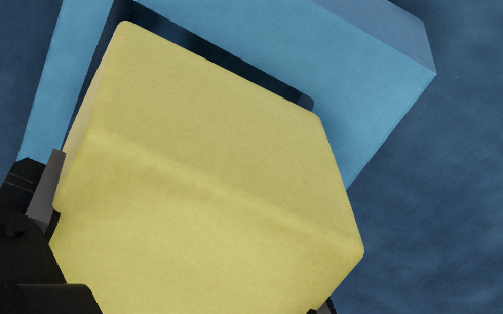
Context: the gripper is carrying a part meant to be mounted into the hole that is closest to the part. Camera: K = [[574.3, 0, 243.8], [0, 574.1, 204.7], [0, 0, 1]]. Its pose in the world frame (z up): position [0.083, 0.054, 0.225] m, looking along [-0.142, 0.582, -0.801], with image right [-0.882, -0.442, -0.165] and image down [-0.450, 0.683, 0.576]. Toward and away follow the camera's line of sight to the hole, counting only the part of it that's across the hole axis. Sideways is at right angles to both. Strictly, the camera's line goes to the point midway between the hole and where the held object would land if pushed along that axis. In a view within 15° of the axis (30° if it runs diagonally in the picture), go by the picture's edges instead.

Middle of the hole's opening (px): [177, 131]
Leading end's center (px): [179, 153]
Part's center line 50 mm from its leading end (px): [171, 249]
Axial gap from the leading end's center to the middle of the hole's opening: 10 mm
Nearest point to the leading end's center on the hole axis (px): [169, 145]
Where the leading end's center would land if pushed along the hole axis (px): [186, 139]
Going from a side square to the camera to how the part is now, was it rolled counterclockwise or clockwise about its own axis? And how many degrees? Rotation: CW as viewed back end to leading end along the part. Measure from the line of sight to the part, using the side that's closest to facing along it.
Clockwise, 21°
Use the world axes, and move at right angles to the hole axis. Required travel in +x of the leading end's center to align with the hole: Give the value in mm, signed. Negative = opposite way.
4
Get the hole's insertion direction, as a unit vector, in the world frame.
[0.00, 0.00, -1.00]
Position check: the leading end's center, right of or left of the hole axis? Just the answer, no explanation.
Right
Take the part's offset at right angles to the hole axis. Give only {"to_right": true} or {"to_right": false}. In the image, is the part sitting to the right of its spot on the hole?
{"to_right": true}
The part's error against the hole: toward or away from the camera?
Away
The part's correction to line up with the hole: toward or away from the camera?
Toward
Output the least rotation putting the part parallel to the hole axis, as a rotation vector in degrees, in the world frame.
[-5, 11, 0]
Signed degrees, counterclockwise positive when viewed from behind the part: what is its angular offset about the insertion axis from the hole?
-2
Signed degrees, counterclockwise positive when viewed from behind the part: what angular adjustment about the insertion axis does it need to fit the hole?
+2
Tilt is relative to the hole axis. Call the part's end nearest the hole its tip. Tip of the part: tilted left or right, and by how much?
Left by 11°
